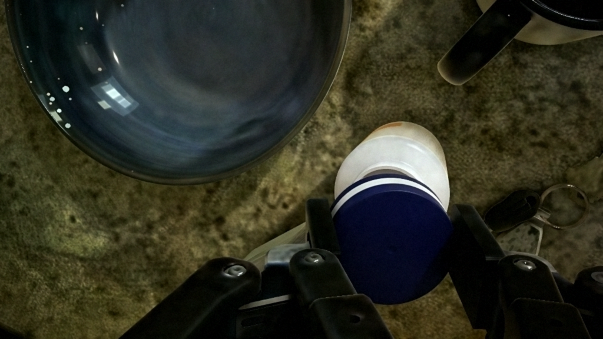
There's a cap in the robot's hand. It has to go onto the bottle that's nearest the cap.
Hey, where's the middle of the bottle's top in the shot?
x=386, y=204

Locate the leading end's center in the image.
x=385, y=231

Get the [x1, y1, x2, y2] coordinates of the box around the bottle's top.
[347, 165, 427, 243]

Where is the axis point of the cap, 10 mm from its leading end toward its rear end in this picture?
x=390, y=244

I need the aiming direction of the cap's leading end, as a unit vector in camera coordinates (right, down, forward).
[0.00, -0.32, 0.95]

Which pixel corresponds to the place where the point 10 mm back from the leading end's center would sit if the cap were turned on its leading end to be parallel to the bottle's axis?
x=382, y=240

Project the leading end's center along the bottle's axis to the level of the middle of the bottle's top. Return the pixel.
x=393, y=202

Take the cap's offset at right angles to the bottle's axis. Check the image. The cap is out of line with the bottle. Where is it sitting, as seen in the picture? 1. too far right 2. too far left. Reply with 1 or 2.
1

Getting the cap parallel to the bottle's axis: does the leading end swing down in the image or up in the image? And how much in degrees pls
down, 9 degrees

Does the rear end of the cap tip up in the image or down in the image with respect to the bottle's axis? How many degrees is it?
down, 9 degrees

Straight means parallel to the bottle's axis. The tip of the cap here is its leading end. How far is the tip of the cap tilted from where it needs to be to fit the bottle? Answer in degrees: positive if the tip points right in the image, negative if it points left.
-13°

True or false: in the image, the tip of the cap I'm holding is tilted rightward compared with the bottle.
False
